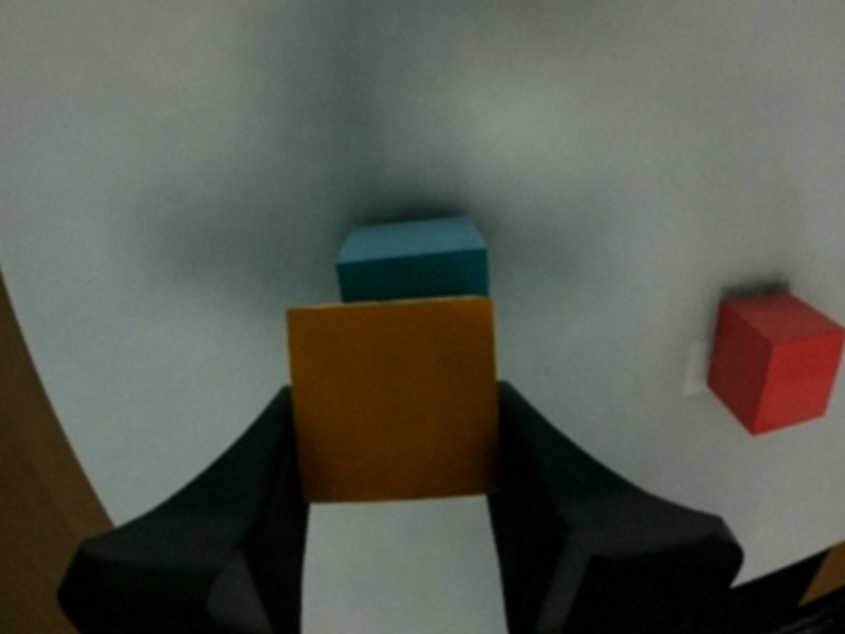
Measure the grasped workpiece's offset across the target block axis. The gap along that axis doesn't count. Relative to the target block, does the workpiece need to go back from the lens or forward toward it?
Forward toward the lens, 10.6 mm.
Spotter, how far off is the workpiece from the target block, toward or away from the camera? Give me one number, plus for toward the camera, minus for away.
-10.6 mm
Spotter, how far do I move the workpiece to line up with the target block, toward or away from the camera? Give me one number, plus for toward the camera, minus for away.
+10.6 mm
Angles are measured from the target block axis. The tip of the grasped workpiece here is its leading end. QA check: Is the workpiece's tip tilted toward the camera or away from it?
The tip is tilted 21° away from the camera.
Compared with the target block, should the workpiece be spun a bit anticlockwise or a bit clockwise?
anticlockwise
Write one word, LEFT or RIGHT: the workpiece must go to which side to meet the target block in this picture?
RIGHT
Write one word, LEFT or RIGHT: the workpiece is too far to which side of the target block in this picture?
LEFT
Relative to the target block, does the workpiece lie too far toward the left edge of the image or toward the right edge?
It lies too far toward the left edge.
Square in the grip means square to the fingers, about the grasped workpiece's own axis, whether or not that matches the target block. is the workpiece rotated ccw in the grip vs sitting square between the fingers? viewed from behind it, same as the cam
yes
